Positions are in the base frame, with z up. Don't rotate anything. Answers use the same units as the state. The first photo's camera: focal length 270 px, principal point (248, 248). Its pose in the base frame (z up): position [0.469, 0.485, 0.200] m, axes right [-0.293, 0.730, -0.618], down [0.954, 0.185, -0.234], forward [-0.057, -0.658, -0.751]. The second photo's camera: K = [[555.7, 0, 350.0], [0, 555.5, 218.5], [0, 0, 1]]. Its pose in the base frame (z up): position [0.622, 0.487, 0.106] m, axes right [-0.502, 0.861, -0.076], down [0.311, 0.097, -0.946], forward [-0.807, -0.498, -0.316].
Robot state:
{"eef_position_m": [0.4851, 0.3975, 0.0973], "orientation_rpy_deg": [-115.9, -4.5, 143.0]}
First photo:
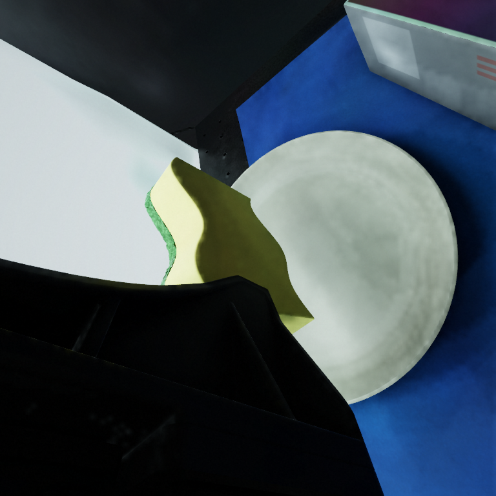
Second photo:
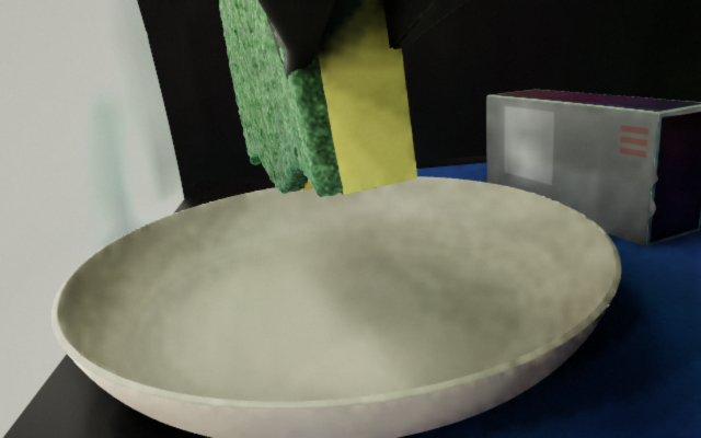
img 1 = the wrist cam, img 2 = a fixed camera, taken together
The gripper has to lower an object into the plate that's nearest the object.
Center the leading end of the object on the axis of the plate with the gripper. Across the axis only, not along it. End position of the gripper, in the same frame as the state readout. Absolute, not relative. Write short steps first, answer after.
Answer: Now at [0.4851, 0.3975, 0.0973]
Move by [-0.0097, -0.0022, 0.0000]
x: 0.4851 - 0.0097 = 0.4754
y: 0.3975 - 0.0022 = 0.3953
z: 0.0973 + 0.0000 = 0.0973
Answer: [0.4754, 0.3953, 0.0973]
